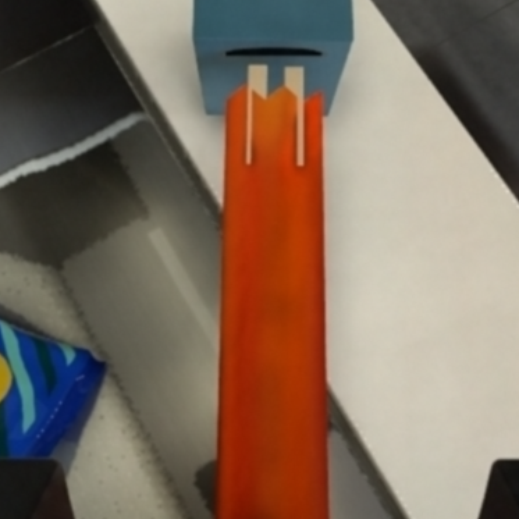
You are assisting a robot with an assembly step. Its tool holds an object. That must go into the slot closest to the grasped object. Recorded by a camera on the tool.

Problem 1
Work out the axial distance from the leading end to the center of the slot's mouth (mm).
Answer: 5.5 mm
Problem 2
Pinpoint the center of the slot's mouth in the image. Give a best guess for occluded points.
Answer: (273, 51)
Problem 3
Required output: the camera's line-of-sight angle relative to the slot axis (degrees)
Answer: 64°
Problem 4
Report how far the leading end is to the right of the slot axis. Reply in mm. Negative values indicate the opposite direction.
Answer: 0.6
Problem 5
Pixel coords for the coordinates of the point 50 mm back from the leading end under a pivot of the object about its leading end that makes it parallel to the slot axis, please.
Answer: (276, 251)
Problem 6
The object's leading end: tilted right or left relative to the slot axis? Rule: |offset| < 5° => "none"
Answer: none
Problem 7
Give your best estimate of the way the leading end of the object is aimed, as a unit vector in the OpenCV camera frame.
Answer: [0.01, -0.96, 0.27]
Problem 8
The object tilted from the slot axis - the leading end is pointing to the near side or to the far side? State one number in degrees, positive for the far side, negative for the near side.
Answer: 0
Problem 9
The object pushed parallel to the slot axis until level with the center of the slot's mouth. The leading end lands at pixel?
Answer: (275, 49)
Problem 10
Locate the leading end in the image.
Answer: (275, 67)
